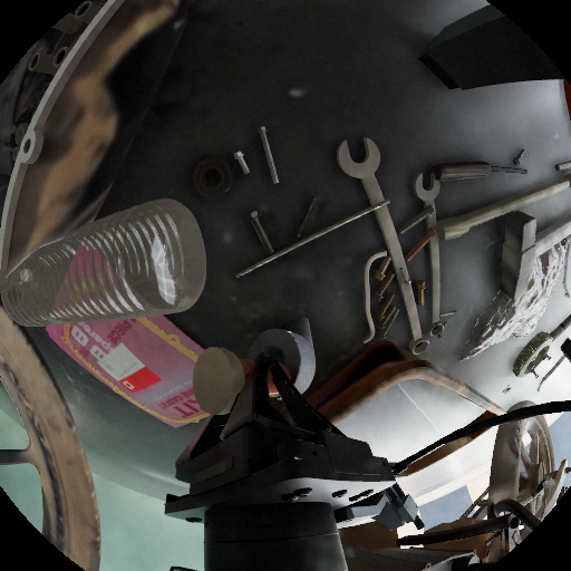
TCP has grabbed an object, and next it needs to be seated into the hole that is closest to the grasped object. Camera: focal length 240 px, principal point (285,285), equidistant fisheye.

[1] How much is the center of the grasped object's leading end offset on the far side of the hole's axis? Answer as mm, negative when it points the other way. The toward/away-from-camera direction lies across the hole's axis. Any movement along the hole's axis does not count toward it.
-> -13.4
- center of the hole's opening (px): (270,363)
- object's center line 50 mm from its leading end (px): (226,378)
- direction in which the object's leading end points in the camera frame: [0.59, 0.30, 0.75]
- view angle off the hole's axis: 43 degrees
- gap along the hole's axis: 3.7 mm
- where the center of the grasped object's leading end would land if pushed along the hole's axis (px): (281,379)
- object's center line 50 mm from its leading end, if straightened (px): (224,372)
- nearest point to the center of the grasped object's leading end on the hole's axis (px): (267,362)
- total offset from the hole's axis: 17.9 mm
